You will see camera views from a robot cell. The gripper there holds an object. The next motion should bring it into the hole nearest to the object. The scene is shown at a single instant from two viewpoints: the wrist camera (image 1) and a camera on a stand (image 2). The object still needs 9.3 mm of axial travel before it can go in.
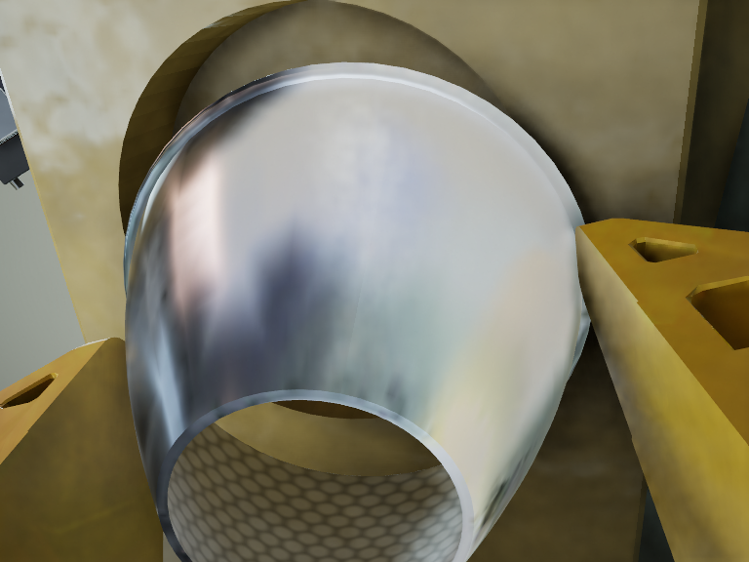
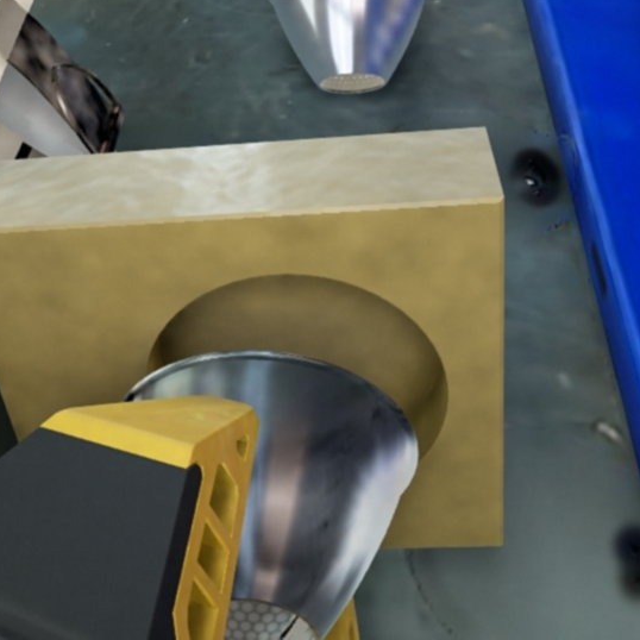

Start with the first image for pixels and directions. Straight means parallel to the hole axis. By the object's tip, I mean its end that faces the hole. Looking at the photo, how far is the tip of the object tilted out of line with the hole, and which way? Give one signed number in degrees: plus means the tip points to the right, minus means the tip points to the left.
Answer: -9°

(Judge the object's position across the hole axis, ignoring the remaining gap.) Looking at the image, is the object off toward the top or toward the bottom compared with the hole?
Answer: It's off toward the bottom of the image.

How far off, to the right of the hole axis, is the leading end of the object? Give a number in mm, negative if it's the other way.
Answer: +8.9

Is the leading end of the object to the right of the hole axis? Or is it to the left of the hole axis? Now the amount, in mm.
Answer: 8.9 mm right

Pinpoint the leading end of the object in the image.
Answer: (354, 306)

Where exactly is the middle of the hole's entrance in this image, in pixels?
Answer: (318, 239)

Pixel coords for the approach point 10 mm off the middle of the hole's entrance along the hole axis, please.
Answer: (299, 262)

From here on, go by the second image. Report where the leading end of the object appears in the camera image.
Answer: (264, 450)

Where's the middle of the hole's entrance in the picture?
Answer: (295, 398)

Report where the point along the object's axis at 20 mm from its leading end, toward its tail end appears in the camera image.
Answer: (256, 524)

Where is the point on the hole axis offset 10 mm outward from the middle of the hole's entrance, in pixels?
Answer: (292, 426)

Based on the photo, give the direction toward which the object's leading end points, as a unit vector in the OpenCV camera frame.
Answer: [0.06, -0.62, 0.78]

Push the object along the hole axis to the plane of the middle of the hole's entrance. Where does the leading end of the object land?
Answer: (267, 423)

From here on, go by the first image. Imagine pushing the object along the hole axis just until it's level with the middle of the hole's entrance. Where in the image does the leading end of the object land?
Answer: (367, 282)

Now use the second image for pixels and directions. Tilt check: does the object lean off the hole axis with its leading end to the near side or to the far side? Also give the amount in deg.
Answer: 9 deg to the near side

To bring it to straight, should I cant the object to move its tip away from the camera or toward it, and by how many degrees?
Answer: Tip away from the camera, 9°
